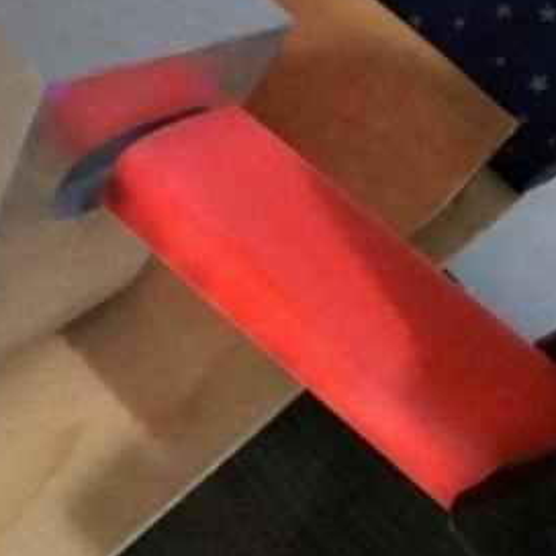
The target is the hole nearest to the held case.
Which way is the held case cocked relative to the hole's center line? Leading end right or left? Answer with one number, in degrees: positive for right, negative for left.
-5
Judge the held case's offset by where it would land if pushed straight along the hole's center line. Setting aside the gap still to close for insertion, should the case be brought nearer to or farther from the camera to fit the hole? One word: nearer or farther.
nearer
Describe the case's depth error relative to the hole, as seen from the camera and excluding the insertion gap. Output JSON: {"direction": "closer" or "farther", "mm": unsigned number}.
{"direction": "farther", "mm": 2}
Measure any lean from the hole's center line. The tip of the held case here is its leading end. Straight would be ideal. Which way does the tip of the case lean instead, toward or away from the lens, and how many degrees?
Away from the lens, 6°
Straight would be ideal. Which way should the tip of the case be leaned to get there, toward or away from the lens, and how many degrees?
Toward the lens, 6°
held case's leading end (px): (178, 153)
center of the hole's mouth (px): (140, 159)
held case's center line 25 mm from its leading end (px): (266, 227)
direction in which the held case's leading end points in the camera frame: [-0.73, -0.58, 0.36]
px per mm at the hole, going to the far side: 1.7
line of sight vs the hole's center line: 69°
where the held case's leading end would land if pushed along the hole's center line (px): (165, 140)
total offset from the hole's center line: 7 mm
